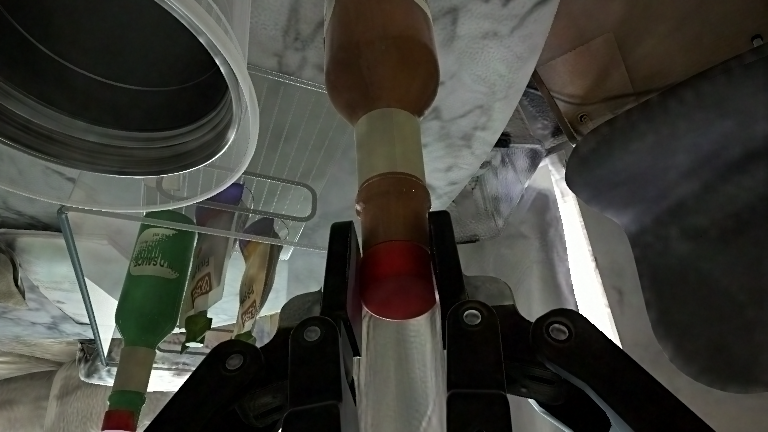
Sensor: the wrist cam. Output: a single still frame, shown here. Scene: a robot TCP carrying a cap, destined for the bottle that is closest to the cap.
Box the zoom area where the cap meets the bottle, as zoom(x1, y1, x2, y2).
zoom(330, 200, 460, 330)
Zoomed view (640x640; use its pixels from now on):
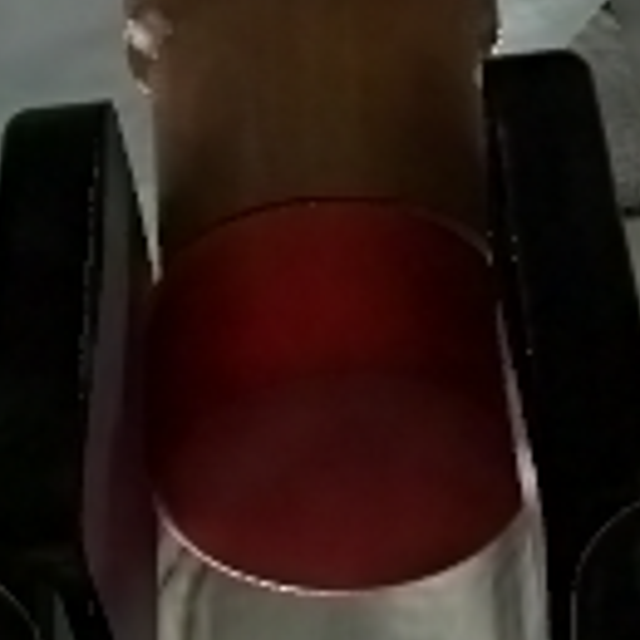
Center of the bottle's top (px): [329, 282]
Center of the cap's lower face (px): [327, 330]
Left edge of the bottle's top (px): [157, 291]
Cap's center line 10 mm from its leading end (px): [331, 457]
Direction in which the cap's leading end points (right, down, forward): [-0.01, -0.71, 0.70]
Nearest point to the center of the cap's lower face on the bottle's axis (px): [332, 333]
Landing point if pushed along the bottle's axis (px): [324, 279]

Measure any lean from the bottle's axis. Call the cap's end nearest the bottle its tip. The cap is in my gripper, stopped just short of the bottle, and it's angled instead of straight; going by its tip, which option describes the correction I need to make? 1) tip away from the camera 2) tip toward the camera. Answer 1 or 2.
2
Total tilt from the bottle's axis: 12 deg
